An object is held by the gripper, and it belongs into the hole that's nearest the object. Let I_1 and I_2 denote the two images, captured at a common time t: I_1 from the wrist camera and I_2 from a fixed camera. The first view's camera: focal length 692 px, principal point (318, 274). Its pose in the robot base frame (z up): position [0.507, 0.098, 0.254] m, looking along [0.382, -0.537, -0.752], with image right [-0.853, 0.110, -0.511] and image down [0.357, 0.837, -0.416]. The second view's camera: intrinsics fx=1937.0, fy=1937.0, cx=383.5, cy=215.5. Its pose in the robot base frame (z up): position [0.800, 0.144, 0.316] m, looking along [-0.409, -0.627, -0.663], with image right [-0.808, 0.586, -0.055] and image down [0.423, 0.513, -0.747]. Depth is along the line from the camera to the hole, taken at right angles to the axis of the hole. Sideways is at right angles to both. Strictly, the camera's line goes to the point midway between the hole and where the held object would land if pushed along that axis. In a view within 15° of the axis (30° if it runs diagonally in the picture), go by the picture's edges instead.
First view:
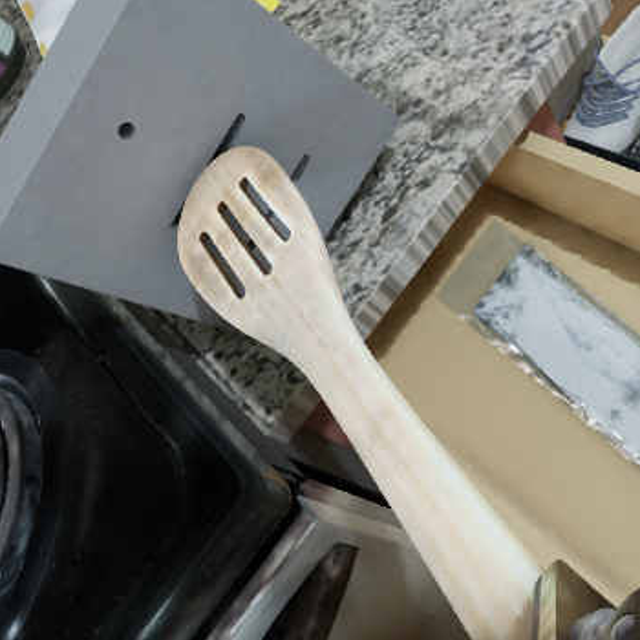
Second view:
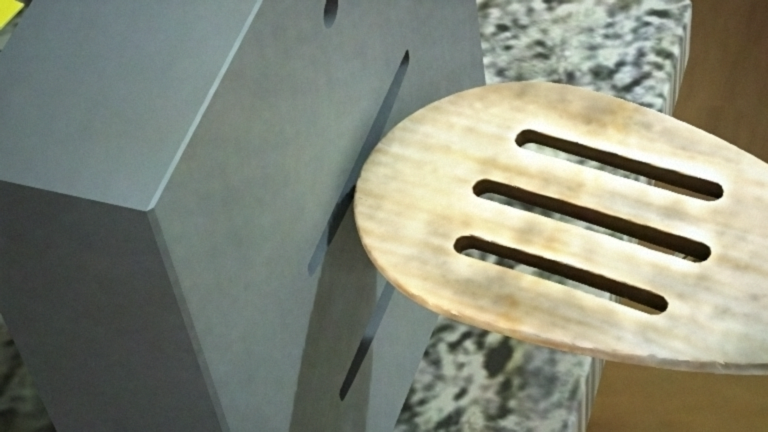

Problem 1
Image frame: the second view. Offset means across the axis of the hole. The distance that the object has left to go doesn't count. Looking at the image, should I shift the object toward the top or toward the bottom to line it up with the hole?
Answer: Shift it toward the bottom of the image.
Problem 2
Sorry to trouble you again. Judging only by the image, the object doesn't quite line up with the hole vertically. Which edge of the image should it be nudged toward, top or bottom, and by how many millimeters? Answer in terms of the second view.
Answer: Bottom, 0.9 mm
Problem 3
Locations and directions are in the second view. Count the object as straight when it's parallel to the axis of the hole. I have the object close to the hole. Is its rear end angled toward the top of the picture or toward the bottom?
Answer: Bottom
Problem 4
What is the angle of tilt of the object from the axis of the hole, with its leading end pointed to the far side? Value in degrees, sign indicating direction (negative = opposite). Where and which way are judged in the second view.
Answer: 7
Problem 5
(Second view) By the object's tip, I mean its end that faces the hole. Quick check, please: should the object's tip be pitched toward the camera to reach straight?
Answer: Yes
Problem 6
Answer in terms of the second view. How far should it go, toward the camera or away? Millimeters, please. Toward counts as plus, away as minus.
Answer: -5.0 mm
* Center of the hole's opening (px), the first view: (209, 173)
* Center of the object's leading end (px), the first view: (202, 176)
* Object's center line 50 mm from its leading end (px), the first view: (248, 242)
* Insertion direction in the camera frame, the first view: [-0.56, -0.50, 0.66]
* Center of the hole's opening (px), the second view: (361, 163)
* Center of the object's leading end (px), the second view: (369, 160)
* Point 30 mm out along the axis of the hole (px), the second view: (507, 192)
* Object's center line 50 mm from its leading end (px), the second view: (608, 227)
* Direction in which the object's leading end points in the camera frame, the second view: [-0.88, -0.26, 0.41]
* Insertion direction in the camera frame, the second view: [-0.93, -0.19, 0.30]
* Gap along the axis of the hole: 3.0 mm
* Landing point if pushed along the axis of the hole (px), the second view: (354, 157)
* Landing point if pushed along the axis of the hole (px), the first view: (199, 173)
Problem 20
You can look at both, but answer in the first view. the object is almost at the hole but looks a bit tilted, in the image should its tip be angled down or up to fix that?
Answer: its tip should be angled down.
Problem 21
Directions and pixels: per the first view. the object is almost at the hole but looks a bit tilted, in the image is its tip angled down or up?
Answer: its tip is angled up.
